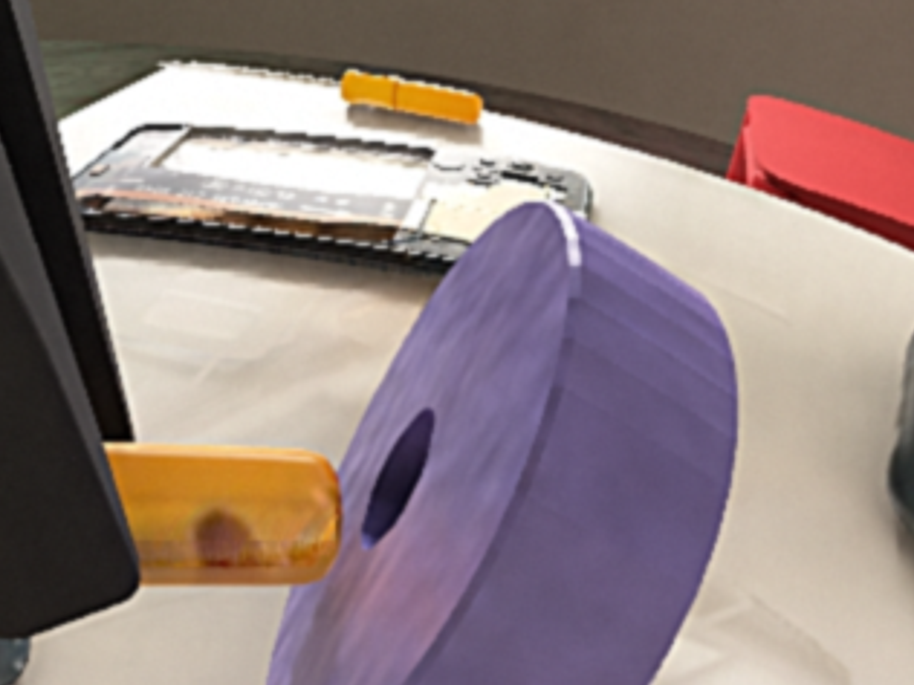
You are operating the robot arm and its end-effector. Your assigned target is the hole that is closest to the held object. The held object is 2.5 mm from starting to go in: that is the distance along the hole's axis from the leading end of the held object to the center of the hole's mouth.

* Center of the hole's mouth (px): [396, 478]
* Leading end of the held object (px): [332, 517]
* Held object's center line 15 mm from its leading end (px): [174, 515]
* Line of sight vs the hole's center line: 76°
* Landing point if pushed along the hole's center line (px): [355, 528]
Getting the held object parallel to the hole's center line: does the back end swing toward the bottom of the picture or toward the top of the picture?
Up
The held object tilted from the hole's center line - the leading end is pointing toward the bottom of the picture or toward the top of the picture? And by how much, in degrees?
Up, 23°
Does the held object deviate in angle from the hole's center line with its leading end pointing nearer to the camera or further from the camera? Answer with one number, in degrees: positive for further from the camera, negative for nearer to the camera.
5
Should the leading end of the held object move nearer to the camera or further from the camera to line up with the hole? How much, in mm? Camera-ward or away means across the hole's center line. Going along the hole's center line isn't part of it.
Nearer, 6.2 mm
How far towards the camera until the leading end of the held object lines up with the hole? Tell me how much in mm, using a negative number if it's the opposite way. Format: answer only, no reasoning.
6.2
